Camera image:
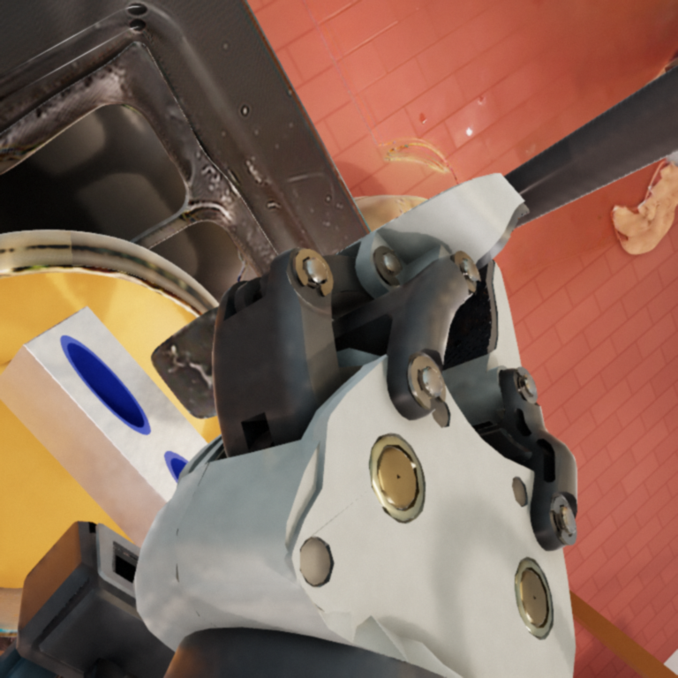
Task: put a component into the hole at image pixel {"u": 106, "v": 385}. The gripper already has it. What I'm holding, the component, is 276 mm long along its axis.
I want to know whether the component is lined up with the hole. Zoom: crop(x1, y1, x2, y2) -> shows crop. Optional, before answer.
crop(10, 200, 300, 490)
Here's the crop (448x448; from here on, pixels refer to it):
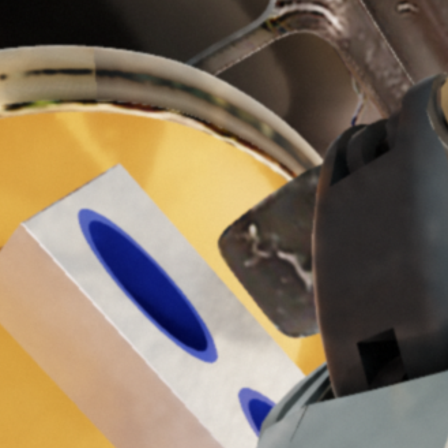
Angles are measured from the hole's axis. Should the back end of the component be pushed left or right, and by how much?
Left, 9°
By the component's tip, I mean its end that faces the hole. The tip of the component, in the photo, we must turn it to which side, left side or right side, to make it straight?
right
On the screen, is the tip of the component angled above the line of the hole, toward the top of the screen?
No
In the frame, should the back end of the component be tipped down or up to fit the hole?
down
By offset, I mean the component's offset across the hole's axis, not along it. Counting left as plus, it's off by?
-25.3 mm
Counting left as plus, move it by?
25.3 mm
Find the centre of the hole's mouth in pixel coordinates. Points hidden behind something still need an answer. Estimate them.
[149, 286]
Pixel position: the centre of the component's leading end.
[248, 294]
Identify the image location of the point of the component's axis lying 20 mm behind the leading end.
[292, 269]
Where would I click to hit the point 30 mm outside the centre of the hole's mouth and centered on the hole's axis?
[195, 245]
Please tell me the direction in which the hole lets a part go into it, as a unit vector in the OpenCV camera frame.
[-0.63, 0.38, 0.68]
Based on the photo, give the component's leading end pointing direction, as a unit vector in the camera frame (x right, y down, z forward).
[-0.74, 0.37, 0.56]
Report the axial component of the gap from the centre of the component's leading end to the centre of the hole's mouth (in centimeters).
0.47 cm
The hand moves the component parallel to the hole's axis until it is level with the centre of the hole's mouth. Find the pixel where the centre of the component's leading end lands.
[241, 299]
